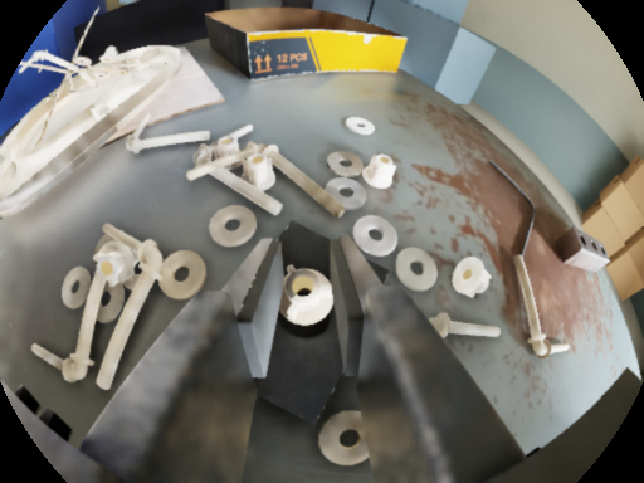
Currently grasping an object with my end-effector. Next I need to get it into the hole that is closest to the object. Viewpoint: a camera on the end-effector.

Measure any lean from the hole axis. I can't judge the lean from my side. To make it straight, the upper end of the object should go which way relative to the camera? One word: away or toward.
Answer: away

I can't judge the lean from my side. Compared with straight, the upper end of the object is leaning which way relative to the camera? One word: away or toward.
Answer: toward

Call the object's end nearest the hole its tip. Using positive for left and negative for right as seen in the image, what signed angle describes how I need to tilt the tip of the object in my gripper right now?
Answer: 5°

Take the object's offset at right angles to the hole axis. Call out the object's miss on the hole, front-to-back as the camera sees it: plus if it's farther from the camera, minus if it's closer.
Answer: +4.2 mm

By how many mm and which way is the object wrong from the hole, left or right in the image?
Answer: 1.7 mm left

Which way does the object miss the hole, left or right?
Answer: left
